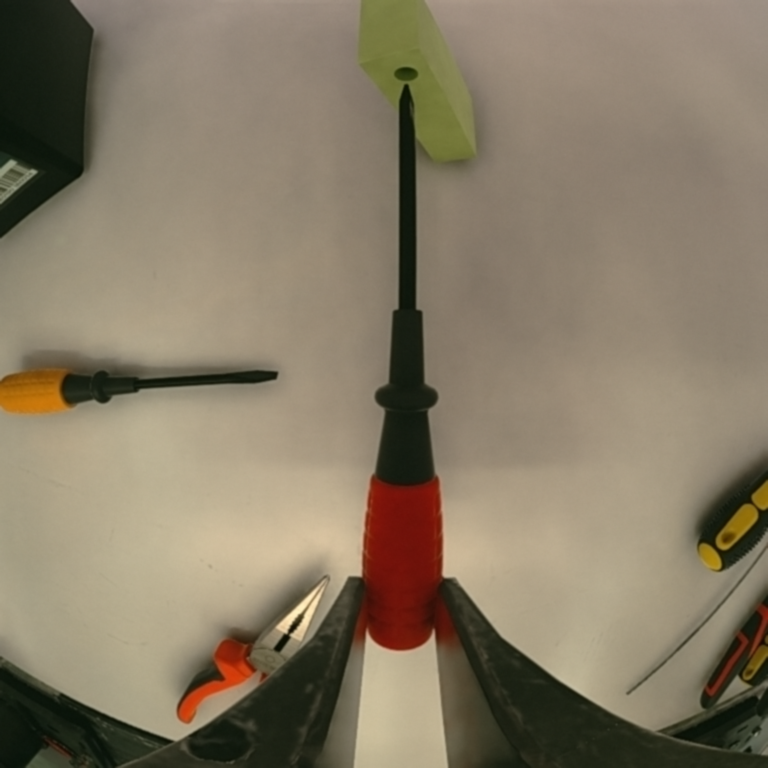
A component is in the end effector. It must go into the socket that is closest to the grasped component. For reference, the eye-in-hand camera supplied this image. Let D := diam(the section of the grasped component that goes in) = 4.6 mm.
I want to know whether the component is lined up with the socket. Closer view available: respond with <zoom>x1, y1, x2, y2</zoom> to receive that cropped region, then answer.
<zoom>320, 20, 460, 160</zoom>
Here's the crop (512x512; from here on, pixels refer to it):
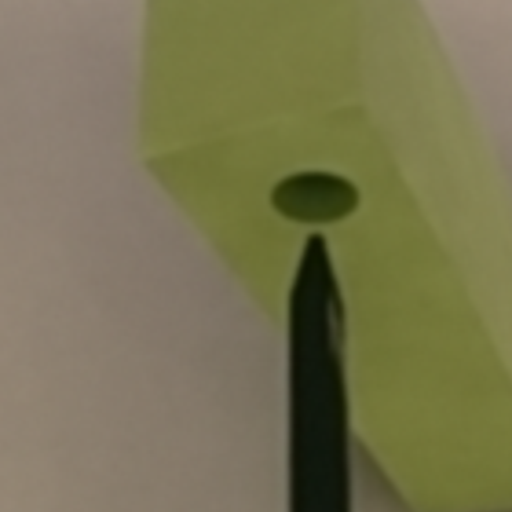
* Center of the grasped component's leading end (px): (316, 237)
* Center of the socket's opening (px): (315, 198)
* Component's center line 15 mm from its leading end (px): (318, 392)
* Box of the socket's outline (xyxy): [270, 171, 359, 223]
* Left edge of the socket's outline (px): (269, 198)
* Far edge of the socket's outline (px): (315, 224)
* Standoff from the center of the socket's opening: 5.9 mm
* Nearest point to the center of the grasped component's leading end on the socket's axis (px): (316, 251)
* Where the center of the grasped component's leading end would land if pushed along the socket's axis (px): (315, 184)

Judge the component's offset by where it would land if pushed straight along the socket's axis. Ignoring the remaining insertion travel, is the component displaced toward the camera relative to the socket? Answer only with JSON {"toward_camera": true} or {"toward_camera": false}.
{"toward_camera": true}

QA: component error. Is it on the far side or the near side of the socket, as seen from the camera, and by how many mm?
Near side, 1.9 mm

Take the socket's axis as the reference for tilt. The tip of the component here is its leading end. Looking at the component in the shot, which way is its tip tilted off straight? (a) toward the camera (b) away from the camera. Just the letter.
a

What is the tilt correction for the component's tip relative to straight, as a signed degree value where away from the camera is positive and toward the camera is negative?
+2.8°
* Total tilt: 2.8 degrees
